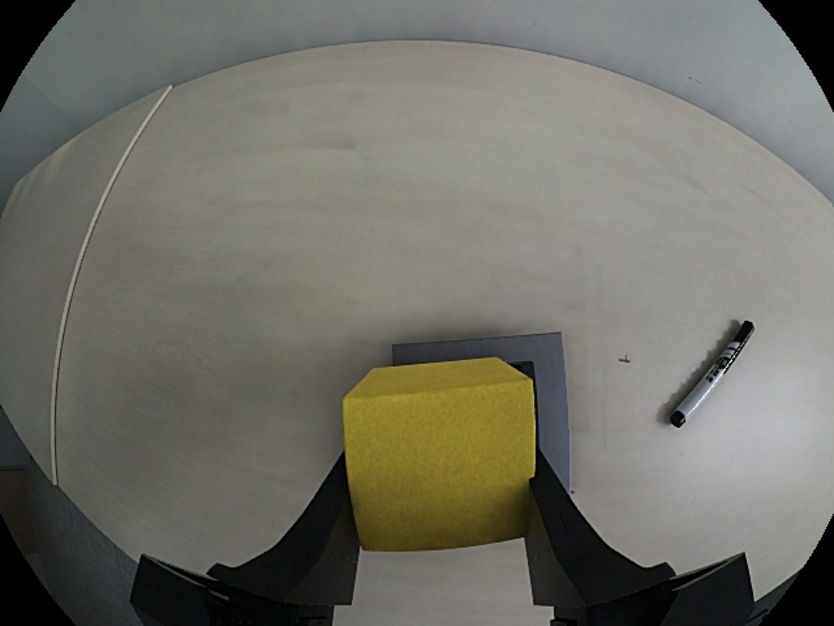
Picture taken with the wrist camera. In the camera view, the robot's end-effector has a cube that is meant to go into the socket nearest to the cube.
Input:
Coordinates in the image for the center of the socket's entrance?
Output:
[482, 422]
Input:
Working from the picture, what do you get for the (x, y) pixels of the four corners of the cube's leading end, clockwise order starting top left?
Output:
[369, 367], [498, 355], [503, 469], [383, 479]
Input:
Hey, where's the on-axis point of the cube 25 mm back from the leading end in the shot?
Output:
[440, 442]
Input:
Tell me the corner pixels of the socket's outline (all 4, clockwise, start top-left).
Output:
[419, 369], [533, 360], [540, 470], [425, 481]
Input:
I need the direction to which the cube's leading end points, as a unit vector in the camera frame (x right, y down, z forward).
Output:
[0.04, 0.01, 1.00]
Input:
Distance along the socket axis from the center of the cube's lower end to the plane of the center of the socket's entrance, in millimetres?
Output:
Unclear from nearly end-on: probably 12 to 31 mm. A look from the side would help.
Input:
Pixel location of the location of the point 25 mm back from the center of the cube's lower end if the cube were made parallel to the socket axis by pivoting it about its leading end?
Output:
[439, 429]
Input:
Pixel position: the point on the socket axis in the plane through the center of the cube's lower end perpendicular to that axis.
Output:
[488, 427]
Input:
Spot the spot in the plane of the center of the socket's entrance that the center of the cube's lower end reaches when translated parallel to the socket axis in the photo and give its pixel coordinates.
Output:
[439, 418]
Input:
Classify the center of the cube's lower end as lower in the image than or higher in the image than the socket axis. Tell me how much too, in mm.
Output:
2.8 mm higher
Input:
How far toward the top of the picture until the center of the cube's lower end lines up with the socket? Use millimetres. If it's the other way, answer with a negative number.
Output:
-2.8
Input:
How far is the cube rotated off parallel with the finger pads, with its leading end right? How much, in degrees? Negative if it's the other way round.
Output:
-3
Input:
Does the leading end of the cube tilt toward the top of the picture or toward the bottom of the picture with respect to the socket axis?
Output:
up
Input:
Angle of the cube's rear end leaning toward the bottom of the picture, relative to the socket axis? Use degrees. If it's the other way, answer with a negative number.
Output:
+13
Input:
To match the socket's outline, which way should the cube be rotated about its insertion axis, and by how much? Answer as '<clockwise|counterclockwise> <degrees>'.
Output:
clockwise 2
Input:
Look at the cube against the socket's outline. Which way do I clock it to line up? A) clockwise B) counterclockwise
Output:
A
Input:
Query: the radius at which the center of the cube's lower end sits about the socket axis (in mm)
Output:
24.4
